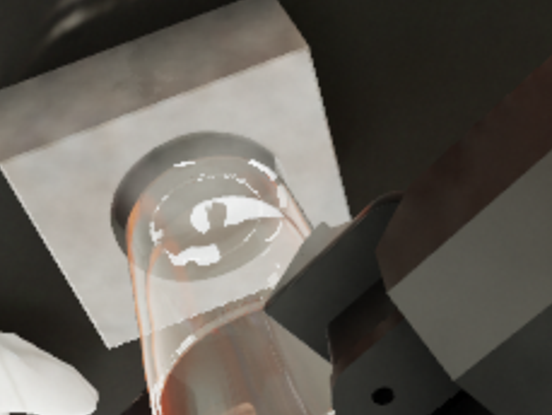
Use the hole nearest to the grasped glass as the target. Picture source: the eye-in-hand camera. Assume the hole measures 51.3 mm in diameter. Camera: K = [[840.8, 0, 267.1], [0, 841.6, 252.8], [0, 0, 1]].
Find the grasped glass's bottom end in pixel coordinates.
(206, 218)
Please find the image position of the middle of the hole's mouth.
(201, 211)
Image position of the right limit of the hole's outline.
(288, 180)
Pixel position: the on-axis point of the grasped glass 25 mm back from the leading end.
(231, 281)
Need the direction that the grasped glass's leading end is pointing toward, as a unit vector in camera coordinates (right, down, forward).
[-0.31, -0.67, 0.67]
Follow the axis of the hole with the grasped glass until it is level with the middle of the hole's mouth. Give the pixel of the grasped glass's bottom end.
(202, 209)
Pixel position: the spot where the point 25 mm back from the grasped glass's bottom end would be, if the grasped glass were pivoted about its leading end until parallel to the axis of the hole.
(227, 276)
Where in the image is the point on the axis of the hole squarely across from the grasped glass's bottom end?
(204, 220)
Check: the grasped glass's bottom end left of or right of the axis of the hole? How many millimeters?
0 mm
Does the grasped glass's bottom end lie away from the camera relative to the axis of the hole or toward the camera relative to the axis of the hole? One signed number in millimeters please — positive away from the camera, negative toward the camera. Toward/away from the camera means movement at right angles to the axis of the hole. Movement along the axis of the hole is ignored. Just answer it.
0
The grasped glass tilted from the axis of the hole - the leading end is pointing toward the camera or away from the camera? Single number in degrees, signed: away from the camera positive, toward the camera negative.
-5.0
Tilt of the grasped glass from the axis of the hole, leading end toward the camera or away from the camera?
toward
